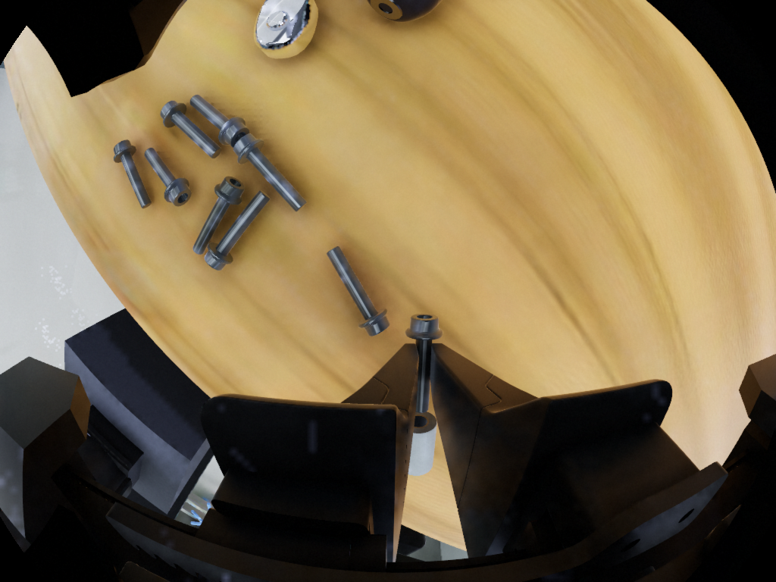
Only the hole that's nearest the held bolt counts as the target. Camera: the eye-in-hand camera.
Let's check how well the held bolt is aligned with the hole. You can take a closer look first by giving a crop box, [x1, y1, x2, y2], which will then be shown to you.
[370, 330, 480, 440]
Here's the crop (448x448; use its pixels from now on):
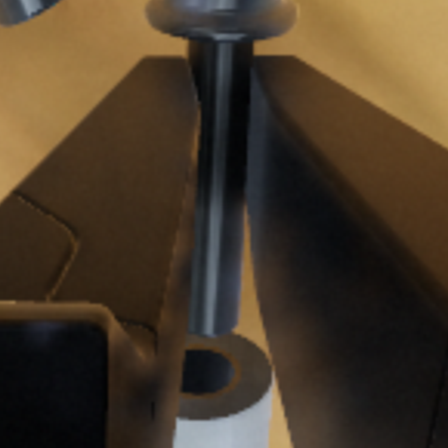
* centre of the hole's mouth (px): (197, 371)
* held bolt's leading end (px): (208, 322)
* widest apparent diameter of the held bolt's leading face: 62 px
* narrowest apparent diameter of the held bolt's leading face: 31 px
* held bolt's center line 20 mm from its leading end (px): (217, 128)
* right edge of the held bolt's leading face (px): (239, 323)
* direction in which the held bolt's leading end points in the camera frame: [0.00, 0.99, 0.17]
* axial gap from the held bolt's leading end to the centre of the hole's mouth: 4.8 mm
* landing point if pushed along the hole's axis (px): (206, 361)

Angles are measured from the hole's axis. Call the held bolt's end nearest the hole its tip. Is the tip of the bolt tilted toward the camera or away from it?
toward

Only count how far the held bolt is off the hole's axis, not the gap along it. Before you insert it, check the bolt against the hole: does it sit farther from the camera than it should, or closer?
Farther

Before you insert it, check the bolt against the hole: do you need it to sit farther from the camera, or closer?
Closer
